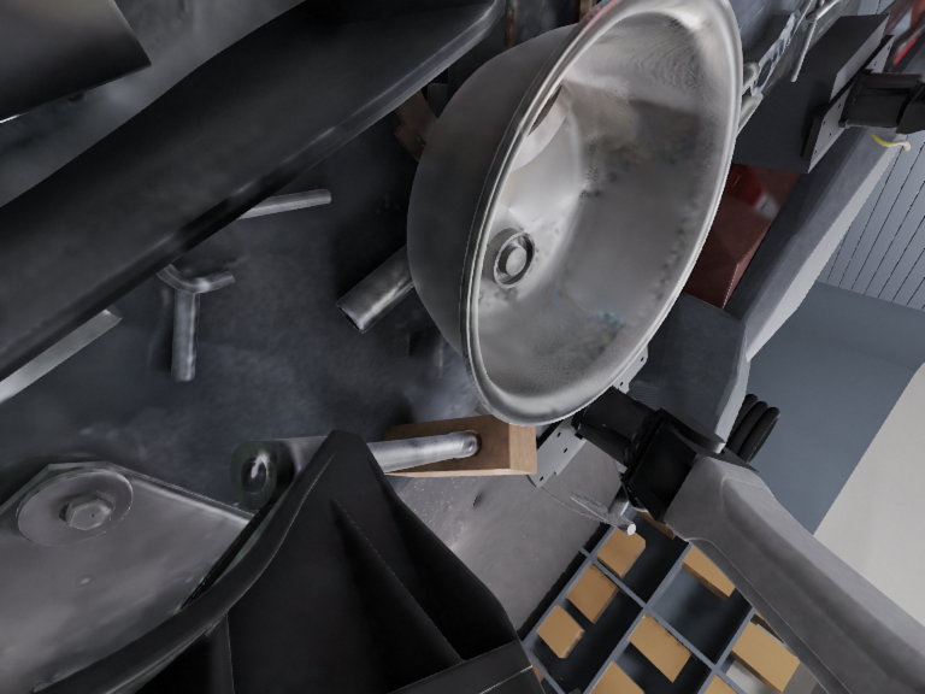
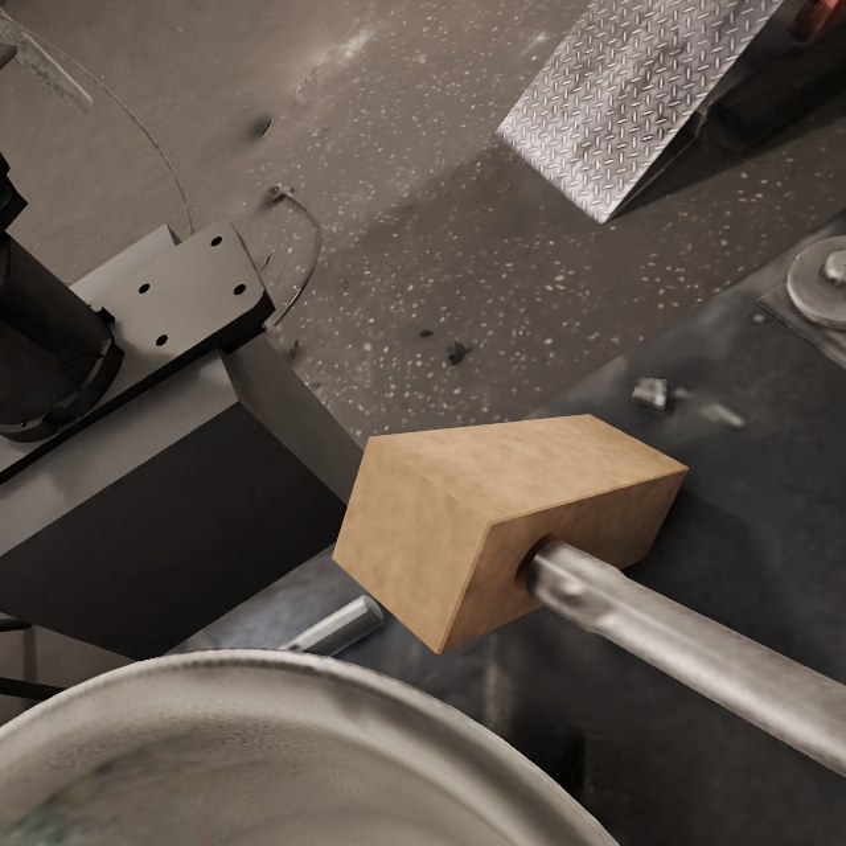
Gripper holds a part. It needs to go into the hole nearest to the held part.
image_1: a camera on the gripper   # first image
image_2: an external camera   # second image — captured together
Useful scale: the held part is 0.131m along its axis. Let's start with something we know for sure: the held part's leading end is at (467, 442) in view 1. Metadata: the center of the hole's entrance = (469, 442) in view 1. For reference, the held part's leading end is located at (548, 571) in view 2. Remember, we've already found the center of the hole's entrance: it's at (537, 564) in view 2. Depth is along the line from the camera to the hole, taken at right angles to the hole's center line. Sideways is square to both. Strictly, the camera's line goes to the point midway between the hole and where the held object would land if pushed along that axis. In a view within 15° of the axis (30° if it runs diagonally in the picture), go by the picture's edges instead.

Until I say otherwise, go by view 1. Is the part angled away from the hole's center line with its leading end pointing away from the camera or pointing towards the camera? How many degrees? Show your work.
Leading end at (467, 442)
50 mm back along its center line: (417, 450)
If it were straight, that would be at (406, 428)
The difference has a component of 13.9 px towards the camera
At about 1.69 px/mm, that's 13.9 / 1.69 = 8.2 mm
Its rear end leans asin(8.2 / 50) = 9° that way, so its leading end points away from the camera
Answer: away, 9 degrees

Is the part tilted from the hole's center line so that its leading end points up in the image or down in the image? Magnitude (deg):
up, 9 degrees
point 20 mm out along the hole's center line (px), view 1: (448, 437)
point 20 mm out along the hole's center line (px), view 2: (620, 623)
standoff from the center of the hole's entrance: 3.0 mm
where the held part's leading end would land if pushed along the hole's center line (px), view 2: (537, 563)
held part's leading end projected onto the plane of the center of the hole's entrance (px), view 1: (470, 443)
